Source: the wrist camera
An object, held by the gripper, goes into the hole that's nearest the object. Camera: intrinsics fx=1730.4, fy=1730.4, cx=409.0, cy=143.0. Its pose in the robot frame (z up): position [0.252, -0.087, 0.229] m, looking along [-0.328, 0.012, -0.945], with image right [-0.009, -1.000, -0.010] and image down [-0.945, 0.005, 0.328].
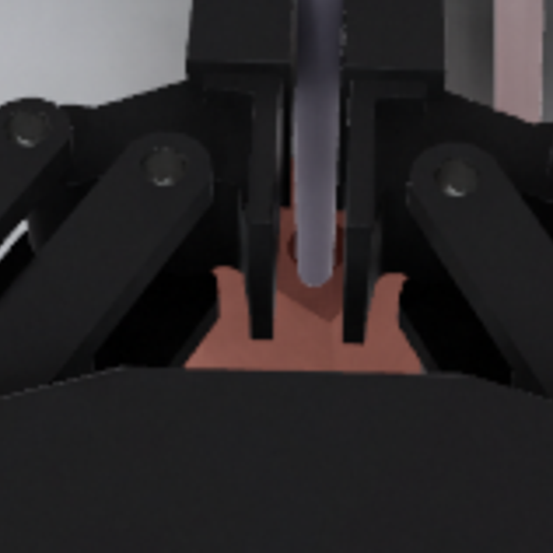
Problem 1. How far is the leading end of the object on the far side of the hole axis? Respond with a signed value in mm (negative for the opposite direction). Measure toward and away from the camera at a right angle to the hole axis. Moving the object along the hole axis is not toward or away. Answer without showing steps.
-5.4

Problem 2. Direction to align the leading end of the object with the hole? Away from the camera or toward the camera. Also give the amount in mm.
Away, 5.4 mm

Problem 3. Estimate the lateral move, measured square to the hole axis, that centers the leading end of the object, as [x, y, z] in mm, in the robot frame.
[2.8, -0.2, -4.6]

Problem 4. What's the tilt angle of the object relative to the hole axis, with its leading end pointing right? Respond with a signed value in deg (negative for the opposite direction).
-4

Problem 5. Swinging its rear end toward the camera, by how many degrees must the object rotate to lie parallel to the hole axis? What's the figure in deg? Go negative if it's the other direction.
0

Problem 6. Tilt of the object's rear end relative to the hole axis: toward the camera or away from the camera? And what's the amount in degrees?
0°

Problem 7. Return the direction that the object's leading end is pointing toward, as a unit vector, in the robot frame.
[-0.85, 0.06, -0.53]
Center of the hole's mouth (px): (319, 245)
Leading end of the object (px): (314, 276)
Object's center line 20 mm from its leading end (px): (316, 154)
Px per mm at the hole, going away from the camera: 7.7
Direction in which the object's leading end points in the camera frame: [-0.05, 0.63, 0.78]
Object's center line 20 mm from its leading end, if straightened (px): (302, 154)
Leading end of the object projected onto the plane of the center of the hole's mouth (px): (315, 288)
